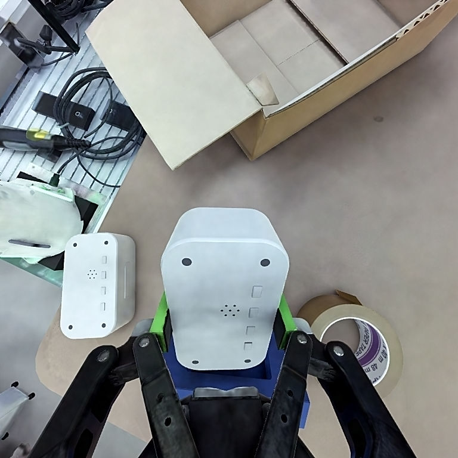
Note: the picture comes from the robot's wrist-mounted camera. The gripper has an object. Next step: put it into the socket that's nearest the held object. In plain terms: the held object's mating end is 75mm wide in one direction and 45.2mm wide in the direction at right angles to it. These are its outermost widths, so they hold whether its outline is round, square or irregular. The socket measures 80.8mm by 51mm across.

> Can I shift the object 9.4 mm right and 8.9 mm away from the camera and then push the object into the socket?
No. Swing the object's back end 12° away from the camera, pivoting on its leading end. Twist it 7° clockwise, as seen from its back end. Then make that move, and slide it straight in.
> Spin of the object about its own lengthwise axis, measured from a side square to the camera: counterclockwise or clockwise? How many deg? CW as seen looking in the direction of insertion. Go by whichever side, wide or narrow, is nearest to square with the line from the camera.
3° counterclockwise
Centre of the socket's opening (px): x=230, y=350
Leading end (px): x=221, y=344
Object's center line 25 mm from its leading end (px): x=221, y=328
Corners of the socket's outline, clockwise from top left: x=198, y=327, x=265, y=333, x=272, y=380, x=185, y=371
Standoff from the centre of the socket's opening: 18.2 mm
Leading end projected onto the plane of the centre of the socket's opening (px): x=220, y=357
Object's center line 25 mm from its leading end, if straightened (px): x=221, y=323
